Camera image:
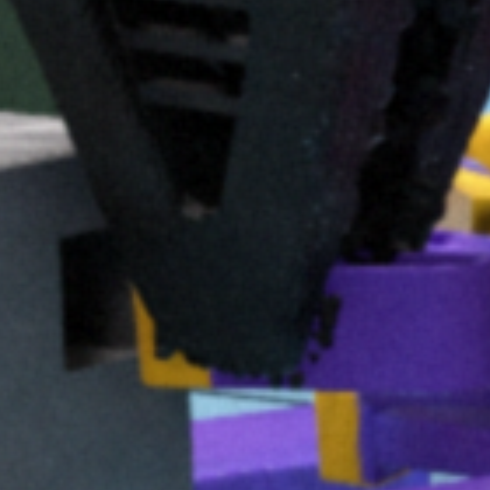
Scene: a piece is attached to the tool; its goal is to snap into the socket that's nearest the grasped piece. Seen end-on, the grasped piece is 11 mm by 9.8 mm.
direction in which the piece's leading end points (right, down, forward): [-0.77, 0.01, 0.64]
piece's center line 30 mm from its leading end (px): [403, 322]

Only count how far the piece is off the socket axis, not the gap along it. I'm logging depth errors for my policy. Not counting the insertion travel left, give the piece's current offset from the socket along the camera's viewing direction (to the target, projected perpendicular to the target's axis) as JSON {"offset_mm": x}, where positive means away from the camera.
{"offset_mm": 2.7}
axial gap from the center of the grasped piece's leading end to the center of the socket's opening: 3.4 mm
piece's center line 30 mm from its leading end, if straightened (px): [405, 346]

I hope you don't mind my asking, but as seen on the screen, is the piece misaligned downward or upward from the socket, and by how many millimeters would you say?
Downward, 1.3 mm

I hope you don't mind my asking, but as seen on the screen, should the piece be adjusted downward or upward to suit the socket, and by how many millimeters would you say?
Upward, 1.3 mm
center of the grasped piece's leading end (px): [149, 316]
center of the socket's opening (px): [103, 296]
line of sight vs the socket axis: 48°
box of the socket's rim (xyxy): [59, 219, 147, 373]
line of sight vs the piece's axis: 47°

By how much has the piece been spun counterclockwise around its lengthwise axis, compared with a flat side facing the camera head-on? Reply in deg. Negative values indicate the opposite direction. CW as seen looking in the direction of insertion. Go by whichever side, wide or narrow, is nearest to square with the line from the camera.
11
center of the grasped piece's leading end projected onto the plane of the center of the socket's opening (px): [122, 313]
